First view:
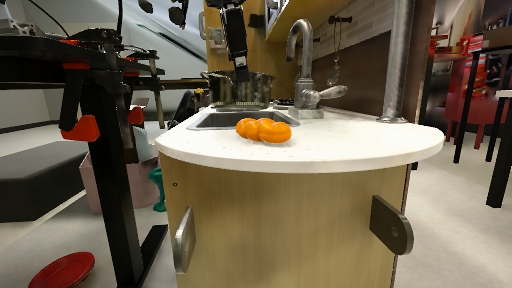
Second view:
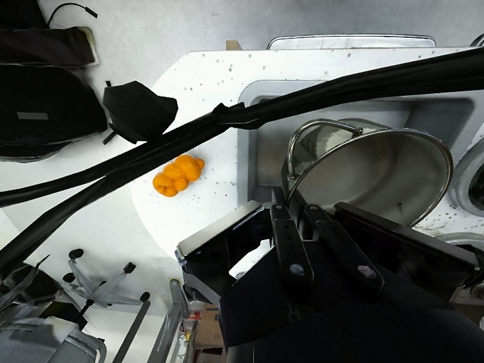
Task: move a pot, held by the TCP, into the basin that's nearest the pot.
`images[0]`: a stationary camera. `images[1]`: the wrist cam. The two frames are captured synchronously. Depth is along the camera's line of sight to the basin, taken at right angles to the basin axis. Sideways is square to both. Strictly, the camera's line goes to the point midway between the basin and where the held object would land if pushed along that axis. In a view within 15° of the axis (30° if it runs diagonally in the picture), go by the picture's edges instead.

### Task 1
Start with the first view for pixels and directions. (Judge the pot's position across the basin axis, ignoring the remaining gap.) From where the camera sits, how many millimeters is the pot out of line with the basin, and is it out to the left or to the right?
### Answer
6 mm, to the left

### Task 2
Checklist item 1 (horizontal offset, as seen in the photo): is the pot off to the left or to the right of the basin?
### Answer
Left

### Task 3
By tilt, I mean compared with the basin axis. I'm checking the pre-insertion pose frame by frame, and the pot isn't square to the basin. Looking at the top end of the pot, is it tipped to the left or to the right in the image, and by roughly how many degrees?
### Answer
To the right, about 4°

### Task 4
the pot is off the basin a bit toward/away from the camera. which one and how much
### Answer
toward, 18 mm

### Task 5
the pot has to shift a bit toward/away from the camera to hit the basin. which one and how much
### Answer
away, 18 mm

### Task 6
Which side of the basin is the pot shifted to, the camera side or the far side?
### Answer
The camera side, 18 mm.

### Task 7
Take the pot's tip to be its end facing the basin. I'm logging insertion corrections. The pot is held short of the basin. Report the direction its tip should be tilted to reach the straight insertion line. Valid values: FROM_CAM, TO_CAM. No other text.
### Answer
FROM_CAM
